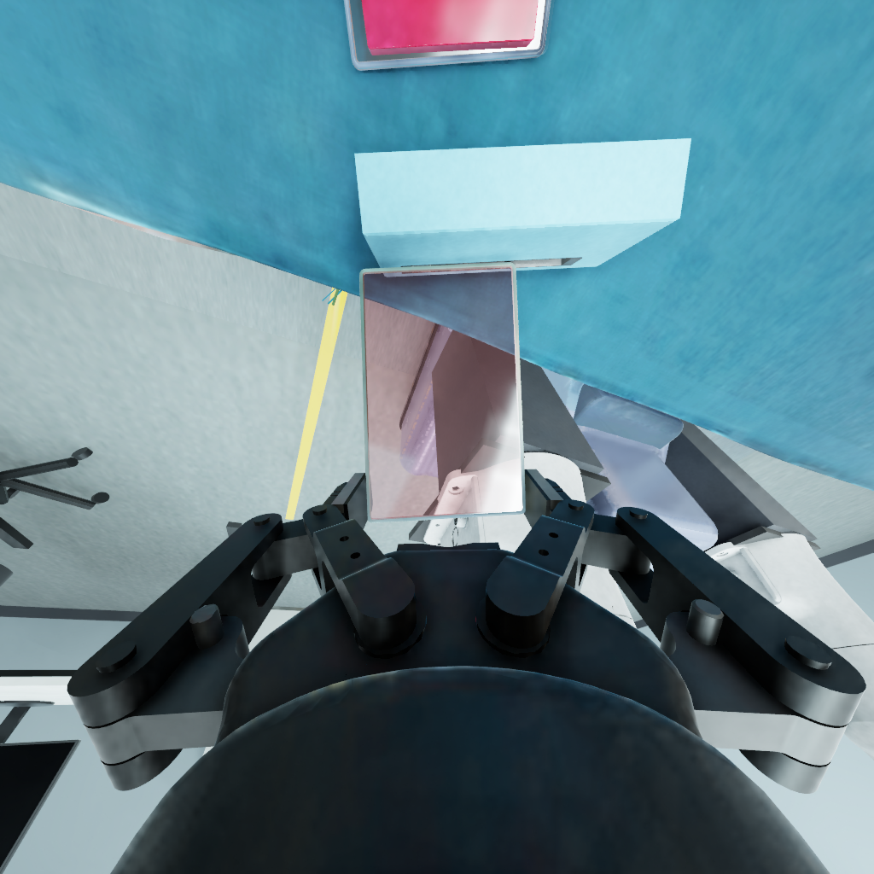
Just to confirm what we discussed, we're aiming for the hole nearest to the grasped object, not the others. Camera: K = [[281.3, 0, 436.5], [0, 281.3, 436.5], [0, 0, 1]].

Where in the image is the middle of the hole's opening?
(489, 265)
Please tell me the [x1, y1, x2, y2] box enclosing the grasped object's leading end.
[359, 259, 514, 274]
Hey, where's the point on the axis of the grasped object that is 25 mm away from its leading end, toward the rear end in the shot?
(438, 319)
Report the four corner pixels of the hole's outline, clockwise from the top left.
(410, 266), (572, 258), (562, 265), (412, 272)
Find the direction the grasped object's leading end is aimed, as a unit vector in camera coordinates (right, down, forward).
[-0.04, -1.00, -0.06]
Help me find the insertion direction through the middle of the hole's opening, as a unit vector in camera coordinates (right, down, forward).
[-0.05, -0.97, -0.25]
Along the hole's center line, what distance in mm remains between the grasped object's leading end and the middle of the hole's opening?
2.0 mm
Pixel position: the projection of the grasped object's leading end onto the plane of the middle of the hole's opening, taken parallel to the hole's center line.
(436, 262)
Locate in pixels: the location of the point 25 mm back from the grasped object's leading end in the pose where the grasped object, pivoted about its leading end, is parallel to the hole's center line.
(438, 322)
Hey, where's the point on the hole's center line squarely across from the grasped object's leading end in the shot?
(489, 270)
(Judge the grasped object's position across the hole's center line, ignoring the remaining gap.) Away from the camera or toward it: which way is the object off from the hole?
toward
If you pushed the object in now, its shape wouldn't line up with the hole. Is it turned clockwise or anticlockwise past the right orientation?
It's turned anticlockwise past it.
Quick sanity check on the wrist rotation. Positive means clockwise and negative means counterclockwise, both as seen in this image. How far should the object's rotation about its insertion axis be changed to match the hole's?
2°
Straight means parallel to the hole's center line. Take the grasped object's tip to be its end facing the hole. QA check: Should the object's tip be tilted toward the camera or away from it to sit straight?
The tip should be tilted 11° toward the camera.
